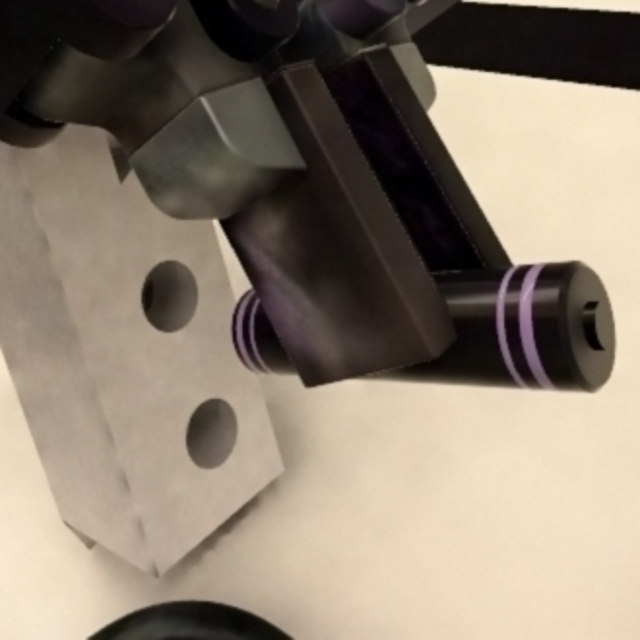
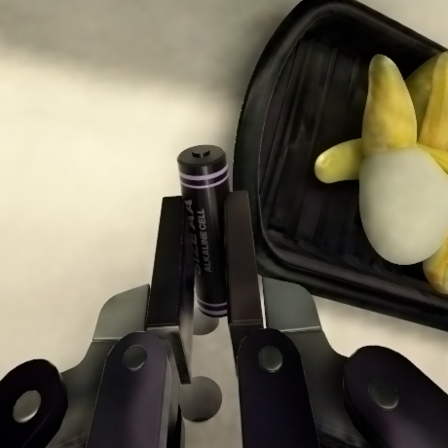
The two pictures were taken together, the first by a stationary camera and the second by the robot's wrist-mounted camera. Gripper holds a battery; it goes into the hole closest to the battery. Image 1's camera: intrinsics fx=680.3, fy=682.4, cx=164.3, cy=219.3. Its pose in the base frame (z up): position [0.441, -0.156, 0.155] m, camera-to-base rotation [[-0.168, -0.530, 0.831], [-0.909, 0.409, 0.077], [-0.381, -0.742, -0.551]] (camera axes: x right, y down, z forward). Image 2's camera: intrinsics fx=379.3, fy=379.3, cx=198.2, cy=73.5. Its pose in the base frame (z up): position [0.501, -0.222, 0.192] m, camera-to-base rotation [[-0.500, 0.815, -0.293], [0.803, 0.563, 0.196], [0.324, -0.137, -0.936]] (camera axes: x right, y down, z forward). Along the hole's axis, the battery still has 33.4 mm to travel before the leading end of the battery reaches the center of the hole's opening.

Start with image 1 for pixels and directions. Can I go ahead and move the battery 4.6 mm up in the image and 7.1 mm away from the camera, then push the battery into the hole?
No. Tilt the battery's back end 5° down in the image, pivoting on its leading end. Then make that move, and push it straight in.
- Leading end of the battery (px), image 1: [260, 330]
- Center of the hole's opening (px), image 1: [170, 296]
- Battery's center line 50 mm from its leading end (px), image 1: [601, 325]
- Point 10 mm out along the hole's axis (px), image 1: [201, 298]
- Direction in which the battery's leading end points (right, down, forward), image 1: [-0.62, 0.13, 0.77]
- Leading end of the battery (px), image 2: [218, 300]
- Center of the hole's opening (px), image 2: [198, 397]
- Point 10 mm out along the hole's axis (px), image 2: [196, 370]
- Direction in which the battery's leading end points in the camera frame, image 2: [0.12, 0.97, 0.21]
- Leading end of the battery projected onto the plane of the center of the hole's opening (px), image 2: [224, 394]
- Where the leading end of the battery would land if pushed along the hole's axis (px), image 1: [141, 316]
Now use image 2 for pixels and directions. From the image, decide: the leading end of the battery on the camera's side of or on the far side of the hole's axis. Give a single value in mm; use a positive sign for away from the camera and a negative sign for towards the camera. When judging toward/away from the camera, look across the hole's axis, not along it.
0.3
